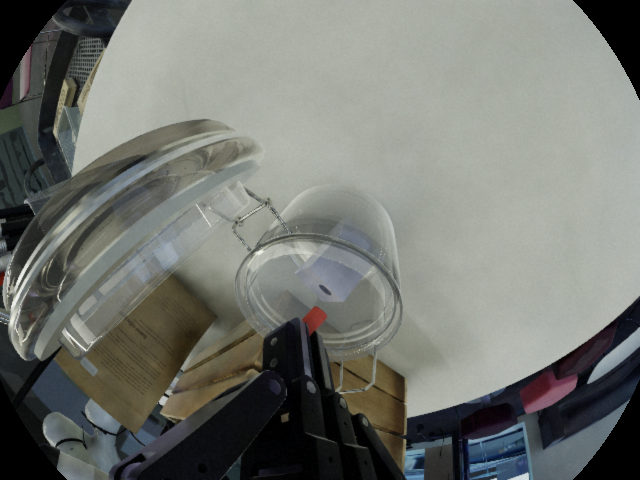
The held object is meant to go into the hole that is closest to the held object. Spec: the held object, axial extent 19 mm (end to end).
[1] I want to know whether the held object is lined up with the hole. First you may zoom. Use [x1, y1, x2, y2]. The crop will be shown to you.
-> [290, 270, 390, 370]
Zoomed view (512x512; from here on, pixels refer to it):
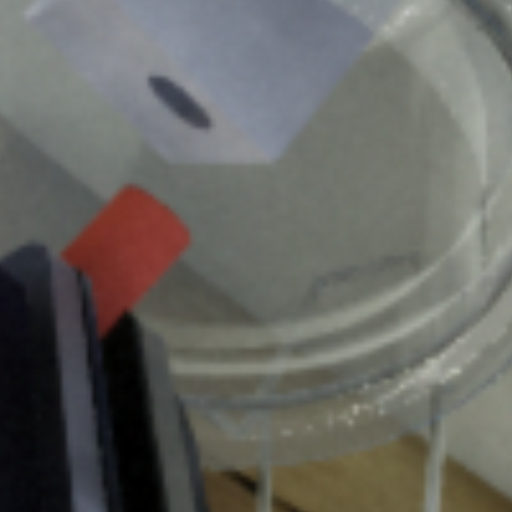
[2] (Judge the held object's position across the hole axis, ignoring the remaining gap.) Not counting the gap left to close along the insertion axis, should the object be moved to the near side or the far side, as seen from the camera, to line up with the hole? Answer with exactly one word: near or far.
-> far
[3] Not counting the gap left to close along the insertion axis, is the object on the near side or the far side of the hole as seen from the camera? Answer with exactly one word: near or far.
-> near
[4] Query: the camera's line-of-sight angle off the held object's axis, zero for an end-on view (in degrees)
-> 78
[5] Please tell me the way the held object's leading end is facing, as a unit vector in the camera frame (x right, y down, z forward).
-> [0.64, -0.65, 0.42]
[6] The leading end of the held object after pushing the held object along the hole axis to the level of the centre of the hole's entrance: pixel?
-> x=248, y=106
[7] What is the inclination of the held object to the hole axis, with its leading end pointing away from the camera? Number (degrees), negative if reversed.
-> 0
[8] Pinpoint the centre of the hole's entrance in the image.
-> x=180, y=103
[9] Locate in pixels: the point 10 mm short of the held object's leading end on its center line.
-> x=99, y=281
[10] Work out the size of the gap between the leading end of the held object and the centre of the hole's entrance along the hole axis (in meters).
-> 0.0155
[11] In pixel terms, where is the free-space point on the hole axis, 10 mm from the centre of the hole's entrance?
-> x=127, y=162
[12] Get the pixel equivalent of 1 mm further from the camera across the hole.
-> 2.4
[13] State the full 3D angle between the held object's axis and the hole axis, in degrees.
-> 0
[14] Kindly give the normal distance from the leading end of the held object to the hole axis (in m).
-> 0.0167
